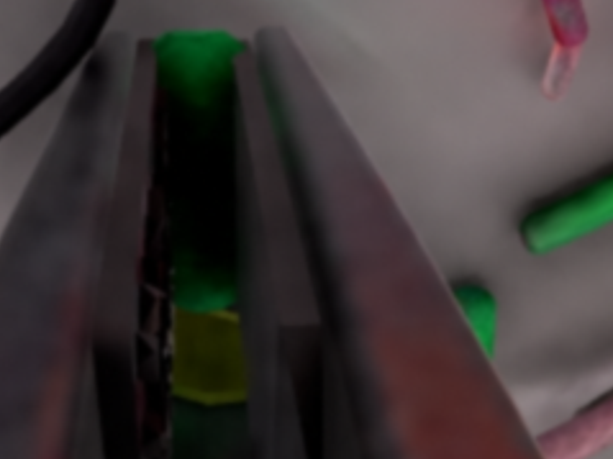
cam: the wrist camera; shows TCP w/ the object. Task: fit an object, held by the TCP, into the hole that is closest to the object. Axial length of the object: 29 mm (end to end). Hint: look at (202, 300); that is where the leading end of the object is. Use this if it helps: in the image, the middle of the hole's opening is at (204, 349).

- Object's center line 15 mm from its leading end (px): (198, 165)
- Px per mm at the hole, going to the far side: 4.7
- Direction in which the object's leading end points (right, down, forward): [0.03, 0.98, 0.17]
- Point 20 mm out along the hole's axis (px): (231, 189)
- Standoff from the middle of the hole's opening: 7.8 mm
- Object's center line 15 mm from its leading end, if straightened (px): (223, 171)
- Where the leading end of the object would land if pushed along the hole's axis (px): (192, 360)
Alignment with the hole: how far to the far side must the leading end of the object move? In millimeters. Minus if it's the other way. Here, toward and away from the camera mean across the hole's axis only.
2.6
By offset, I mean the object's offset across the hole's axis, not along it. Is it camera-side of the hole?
Yes.
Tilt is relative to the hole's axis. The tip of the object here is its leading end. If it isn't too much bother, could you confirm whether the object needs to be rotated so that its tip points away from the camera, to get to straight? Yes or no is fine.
Yes
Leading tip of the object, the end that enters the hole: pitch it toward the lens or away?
Away
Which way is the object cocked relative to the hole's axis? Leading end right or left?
Right
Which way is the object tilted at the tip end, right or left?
Right
